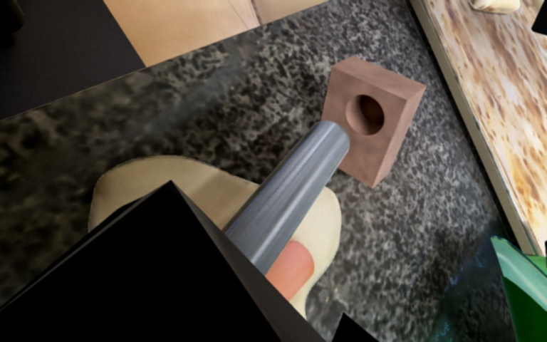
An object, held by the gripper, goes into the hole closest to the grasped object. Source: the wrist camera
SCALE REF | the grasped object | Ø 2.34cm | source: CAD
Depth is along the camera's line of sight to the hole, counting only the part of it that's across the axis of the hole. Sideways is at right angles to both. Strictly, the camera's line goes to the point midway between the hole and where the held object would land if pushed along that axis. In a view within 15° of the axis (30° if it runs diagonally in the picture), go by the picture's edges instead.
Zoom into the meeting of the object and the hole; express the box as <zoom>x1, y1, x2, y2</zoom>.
<zoom>220, 40, 480, 300</zoom>
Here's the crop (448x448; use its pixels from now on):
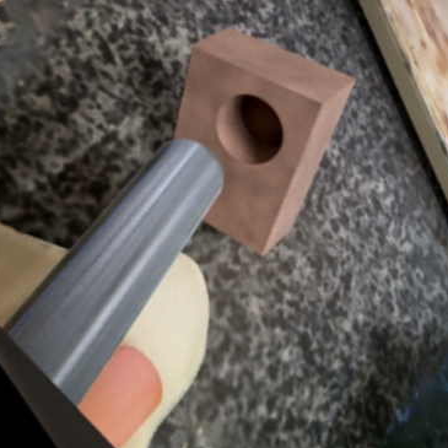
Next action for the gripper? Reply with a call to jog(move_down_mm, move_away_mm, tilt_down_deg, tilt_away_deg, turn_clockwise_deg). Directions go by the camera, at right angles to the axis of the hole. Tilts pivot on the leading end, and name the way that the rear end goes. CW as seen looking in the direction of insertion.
jog(0.1, -3.7, -11, 7, 0)
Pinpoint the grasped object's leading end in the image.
(188, 171)
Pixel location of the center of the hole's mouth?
(248, 130)
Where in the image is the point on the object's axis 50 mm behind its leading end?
(113, 269)
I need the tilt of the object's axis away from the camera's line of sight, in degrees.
39 degrees
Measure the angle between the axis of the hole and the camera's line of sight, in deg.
37 degrees
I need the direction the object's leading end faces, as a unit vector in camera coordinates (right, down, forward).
[0.50, -0.57, 0.66]
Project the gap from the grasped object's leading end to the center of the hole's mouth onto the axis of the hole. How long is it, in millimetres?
30.9 mm
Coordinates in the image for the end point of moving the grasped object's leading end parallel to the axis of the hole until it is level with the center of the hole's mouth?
(240, 135)
